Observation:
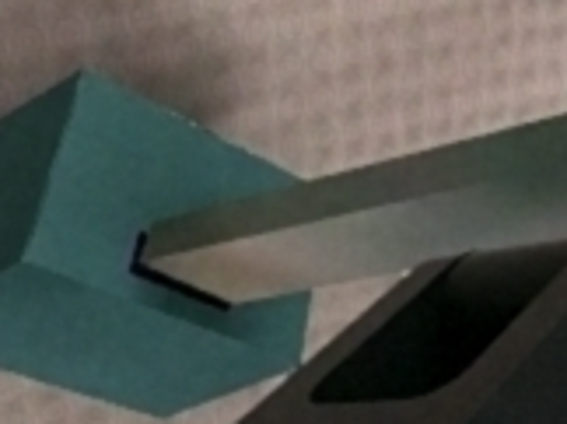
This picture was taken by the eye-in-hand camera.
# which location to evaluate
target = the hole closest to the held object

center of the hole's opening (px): (184, 272)
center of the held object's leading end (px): (194, 263)
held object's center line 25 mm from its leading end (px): (280, 244)
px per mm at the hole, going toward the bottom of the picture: 5.4
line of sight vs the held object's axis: 34°
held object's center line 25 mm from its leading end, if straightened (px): (286, 221)
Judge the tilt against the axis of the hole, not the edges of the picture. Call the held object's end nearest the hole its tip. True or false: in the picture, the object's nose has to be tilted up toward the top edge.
False
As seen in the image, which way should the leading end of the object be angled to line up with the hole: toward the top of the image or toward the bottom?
bottom
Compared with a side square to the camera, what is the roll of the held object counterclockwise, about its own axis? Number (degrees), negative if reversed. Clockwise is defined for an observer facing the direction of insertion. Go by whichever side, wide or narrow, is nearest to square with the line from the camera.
-31
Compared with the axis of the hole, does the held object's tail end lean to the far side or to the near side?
near side
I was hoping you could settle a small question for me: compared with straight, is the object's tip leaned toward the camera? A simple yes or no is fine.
No
